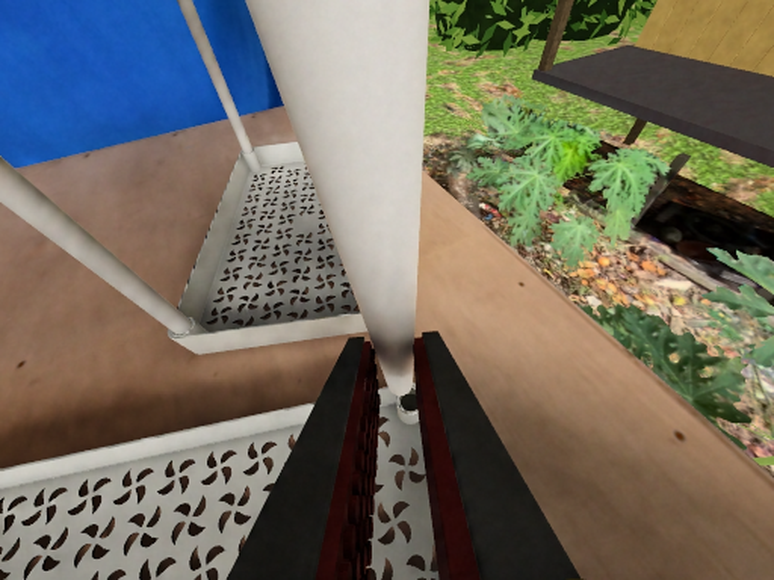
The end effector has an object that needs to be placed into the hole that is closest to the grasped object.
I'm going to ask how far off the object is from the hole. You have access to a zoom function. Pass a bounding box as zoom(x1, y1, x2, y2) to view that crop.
zoom(320, 320, 480, 480)
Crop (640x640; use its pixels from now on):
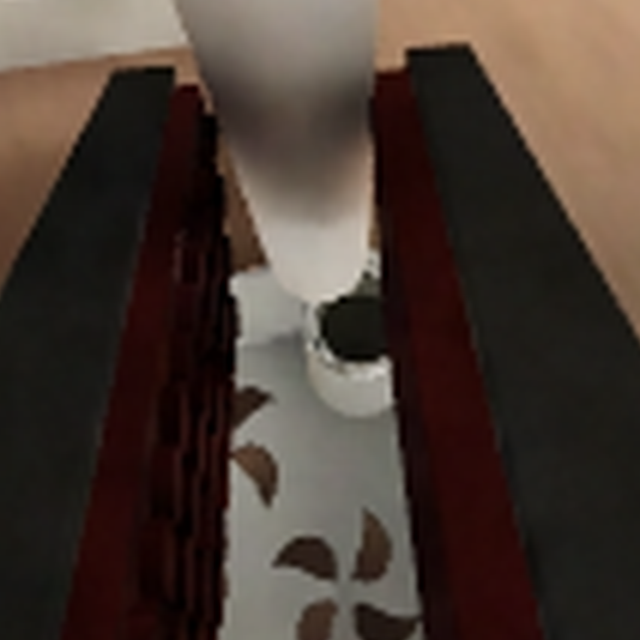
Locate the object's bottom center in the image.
(317, 250)
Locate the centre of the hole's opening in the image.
(358, 316)
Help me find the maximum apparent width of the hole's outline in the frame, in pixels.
90
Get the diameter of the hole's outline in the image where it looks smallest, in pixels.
84
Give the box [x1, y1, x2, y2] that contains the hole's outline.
[315, 273, 402, 362]
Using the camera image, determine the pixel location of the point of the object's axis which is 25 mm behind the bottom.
(310, 202)
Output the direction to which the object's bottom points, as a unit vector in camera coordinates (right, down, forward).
[0.07, 0.48, 0.87]
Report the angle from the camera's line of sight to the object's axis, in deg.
11
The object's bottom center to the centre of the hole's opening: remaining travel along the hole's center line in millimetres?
Can't tell exactly from this far: probably 17 to 35 mm. A closer look would settle it.
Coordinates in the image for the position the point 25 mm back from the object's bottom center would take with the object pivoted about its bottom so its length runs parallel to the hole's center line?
(312, 167)
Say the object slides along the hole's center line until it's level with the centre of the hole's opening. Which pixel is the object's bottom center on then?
(322, 323)
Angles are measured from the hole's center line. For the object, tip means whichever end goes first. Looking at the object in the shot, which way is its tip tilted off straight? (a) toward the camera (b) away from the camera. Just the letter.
b
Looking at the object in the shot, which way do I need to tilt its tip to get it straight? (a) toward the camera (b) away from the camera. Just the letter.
a
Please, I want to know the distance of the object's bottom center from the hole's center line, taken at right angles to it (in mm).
5.3
